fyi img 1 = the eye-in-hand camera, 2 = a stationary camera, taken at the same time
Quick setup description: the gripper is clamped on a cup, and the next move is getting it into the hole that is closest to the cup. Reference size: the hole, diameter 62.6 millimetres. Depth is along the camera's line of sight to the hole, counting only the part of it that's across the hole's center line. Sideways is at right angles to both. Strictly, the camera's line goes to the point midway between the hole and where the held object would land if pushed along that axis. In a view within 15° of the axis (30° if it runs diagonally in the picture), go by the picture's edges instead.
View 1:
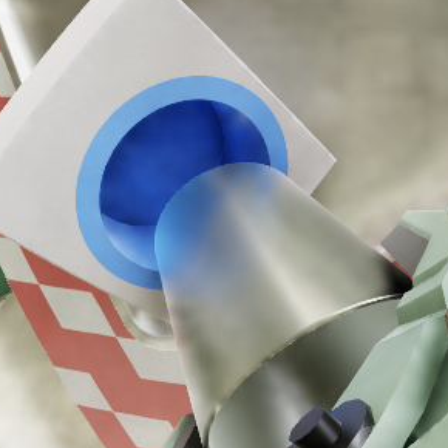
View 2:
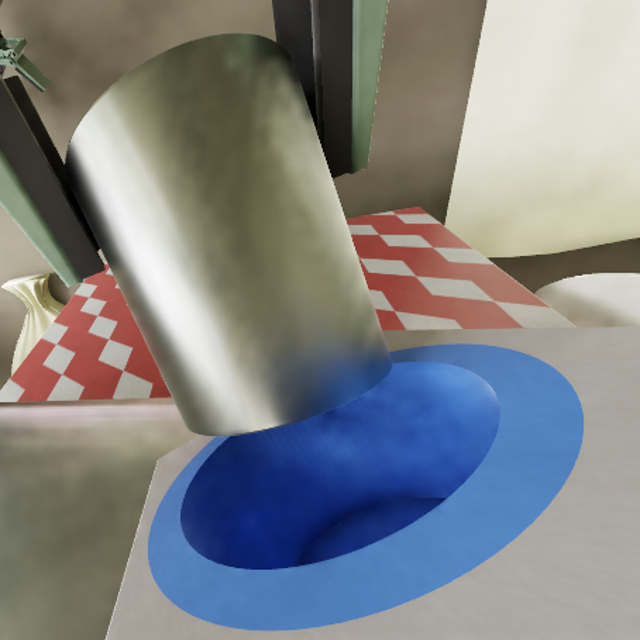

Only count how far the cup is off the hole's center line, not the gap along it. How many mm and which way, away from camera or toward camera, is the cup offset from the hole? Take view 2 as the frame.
19.2 mm away from the camera.

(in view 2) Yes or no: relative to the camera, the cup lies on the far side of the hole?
Yes

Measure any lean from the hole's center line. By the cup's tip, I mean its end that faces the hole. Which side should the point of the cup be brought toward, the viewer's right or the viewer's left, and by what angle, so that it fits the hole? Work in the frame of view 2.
The viewer's right, 10°

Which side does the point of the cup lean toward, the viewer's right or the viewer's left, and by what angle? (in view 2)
The viewer's left, 10°
